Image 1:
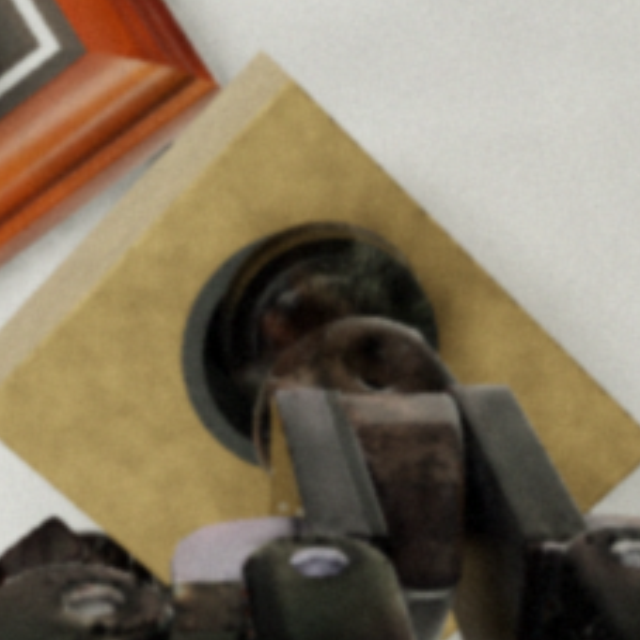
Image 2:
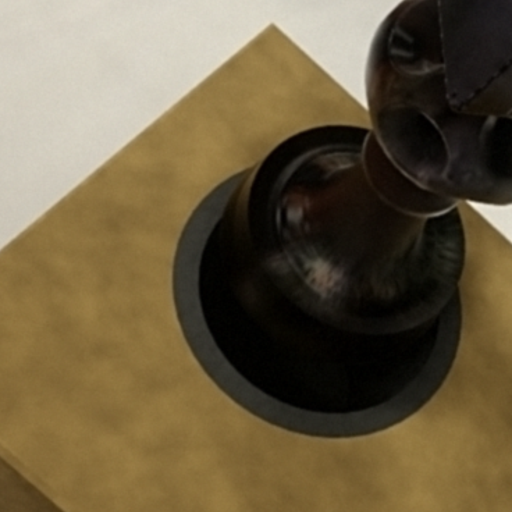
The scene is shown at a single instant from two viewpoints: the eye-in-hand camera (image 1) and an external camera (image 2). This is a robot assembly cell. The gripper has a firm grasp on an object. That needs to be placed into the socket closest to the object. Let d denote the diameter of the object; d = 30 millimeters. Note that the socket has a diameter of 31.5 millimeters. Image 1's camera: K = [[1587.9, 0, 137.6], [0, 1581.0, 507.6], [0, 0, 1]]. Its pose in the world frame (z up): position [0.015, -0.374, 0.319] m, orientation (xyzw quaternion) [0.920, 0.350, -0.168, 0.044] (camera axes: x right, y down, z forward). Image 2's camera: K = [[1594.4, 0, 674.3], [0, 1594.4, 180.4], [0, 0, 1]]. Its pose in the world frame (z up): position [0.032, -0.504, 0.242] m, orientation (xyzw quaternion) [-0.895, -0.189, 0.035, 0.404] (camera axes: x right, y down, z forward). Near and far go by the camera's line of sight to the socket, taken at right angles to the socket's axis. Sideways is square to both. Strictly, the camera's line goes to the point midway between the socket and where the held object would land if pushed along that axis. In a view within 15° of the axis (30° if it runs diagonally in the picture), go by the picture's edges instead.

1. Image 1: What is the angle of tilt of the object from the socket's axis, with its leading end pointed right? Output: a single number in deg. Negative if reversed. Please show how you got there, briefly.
Leading end at (322, 322)
50 mm back along its center line: (377, 427)
If it were straight, that would be at (374, 426)
The difference has a component of 2.7 px right
At about 8.75 px/mm, that's 2.7 / 8.75 = 0.3 mm
Its back end leans asin(0.3 / 50) = 0° that way
Answer: 0
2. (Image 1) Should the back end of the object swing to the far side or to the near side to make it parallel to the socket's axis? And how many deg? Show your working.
If it were straight, the object would be seen about 16° from end-on
It's seen about 16° from end-on
Its back end leans 16 - 16 = 0°
Answer: 0°
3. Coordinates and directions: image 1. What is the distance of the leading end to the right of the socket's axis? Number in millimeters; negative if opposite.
3.6
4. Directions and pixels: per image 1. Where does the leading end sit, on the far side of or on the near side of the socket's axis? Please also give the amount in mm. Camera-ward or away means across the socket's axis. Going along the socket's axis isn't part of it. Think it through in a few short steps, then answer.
Image 1: leading end at (322, 322), socket at (309, 354)
Image 2: leading end at (334, 255), socket at (323, 293)
Let g be the gap along the axis, d the offset away from image 1's camera, and s the offset to the right in image 1
s ≈ 3.6 mm
In image 1 it looks -3.6 mm out along the axis: 0.28 g + 0.96 d - 0.03 s = -3.6
In image 2 it looks 4.4 mm out along the axis: 0.51 g - 0.31 d + 0.8 s = 4.4
Solving: g = 0.7 mm, d = -3.8 mm
Answer: near side, 3.8 mm
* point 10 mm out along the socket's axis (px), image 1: (317, 373)
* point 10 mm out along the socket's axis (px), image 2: (353, 262)
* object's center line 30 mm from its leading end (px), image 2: (430, 150)
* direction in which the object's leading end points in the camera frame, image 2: [-0.52, 0.43, 0.73]
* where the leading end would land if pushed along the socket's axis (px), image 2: (332, 257)
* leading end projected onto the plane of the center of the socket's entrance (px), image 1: (321, 321)
